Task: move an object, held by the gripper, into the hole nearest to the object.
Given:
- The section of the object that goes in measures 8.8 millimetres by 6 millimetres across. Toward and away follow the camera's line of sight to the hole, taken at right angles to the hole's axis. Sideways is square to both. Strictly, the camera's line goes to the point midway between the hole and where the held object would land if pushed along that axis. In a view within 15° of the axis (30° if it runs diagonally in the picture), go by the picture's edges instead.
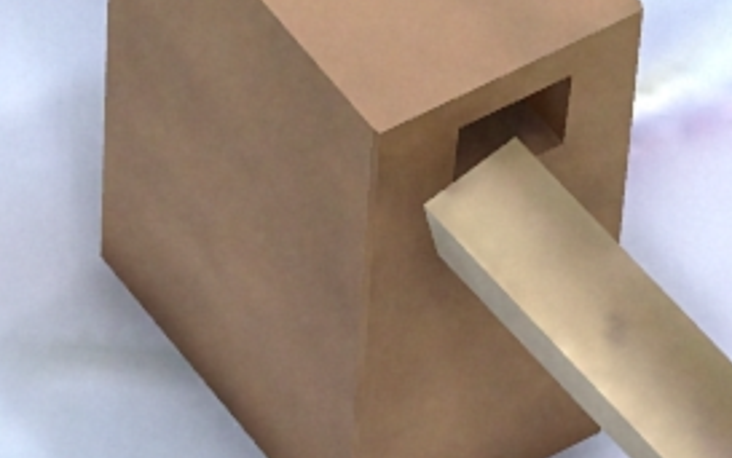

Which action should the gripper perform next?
Tilt the object's rear end 2° to the left and 3° further from the camera, pivoting on its leading end. Twist it 15° clockwise, as seen from its rear end. Shift the object 4.8 mm to the right and 2.5 mm further from the camera. Then push it straight in.

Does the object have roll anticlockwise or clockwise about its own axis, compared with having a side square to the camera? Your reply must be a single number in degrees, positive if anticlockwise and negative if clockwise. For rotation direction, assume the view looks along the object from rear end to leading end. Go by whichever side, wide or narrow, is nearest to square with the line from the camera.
-15
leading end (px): (475, 194)
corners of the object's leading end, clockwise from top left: (419, 204), (515, 136), (530, 184), (435, 251)
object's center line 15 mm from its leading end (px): (595, 319)
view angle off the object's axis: 56°
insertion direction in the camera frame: [-0.53, -0.63, 0.57]
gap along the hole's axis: 3.2 mm
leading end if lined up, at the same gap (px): (536, 164)
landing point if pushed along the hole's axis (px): (450, 165)
